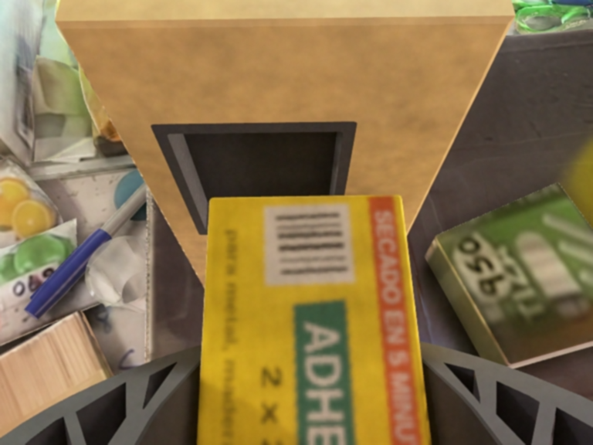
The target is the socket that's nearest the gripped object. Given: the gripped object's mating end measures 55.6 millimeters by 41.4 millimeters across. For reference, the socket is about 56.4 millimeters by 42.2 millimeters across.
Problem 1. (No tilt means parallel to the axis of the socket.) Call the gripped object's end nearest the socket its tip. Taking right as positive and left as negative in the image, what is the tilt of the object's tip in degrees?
-2°
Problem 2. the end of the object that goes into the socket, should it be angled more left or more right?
right
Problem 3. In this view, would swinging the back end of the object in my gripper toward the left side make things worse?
No
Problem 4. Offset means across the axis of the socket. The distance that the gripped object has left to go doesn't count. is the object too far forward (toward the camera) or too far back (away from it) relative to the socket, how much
too far forward, 5 mm
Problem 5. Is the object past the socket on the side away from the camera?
No
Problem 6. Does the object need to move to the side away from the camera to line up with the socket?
Yes
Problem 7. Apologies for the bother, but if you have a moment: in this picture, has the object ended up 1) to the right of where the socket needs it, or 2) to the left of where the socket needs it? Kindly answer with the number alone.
1
